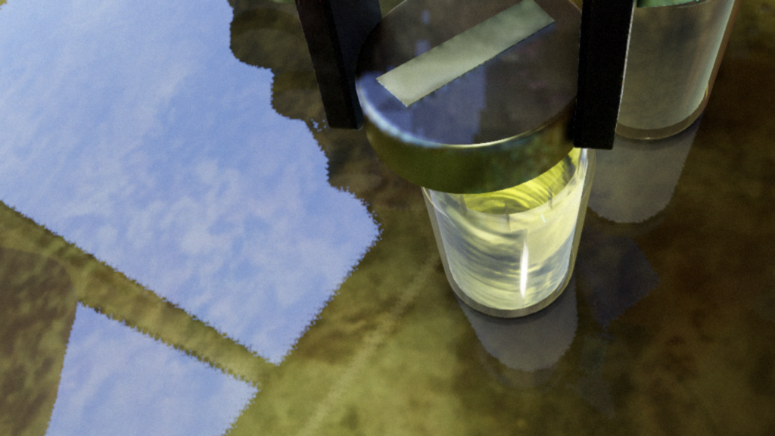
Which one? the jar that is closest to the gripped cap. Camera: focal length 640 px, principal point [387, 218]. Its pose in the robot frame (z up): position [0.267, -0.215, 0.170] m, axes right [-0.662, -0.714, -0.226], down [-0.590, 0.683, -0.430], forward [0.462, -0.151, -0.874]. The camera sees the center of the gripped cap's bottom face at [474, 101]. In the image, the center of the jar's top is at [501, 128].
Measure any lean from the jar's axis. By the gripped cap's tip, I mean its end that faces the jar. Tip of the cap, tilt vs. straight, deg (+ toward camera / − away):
6°
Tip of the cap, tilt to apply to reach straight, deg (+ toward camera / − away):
-6°
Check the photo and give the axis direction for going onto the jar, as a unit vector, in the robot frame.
[0.00, 0.00, -1.00]
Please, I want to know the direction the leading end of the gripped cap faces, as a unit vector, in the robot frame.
[-0.06, 0.10, -0.99]
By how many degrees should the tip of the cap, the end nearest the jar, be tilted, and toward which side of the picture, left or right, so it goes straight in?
2° to the right
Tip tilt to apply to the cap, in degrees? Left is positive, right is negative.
-2°
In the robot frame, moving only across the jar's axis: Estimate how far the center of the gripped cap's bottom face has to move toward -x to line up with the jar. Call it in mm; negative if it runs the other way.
0
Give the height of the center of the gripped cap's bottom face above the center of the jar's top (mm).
17
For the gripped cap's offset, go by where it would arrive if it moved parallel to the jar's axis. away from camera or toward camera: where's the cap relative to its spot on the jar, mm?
toward camera, 4 mm
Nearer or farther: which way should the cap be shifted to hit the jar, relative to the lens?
Farther
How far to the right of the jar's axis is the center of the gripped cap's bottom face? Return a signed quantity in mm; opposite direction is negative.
-5
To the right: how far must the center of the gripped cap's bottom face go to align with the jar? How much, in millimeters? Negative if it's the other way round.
5
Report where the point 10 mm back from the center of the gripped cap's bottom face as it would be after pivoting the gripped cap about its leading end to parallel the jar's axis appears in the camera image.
[468, 70]
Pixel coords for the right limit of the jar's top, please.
[591, 112]
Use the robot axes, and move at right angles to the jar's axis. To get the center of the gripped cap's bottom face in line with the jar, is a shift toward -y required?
yes
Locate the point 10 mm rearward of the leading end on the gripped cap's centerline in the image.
[470, 65]
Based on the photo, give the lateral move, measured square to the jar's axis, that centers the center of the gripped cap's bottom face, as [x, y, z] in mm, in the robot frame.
[-0.2, -5.9, 0.0]
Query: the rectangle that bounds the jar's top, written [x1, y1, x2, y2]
[415, 59, 591, 205]
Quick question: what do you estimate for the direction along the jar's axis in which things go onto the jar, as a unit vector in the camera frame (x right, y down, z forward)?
[0.23, 0.43, 0.87]
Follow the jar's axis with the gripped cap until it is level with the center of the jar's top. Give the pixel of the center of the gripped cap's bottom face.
[482, 145]
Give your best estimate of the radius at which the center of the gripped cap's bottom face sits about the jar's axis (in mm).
6
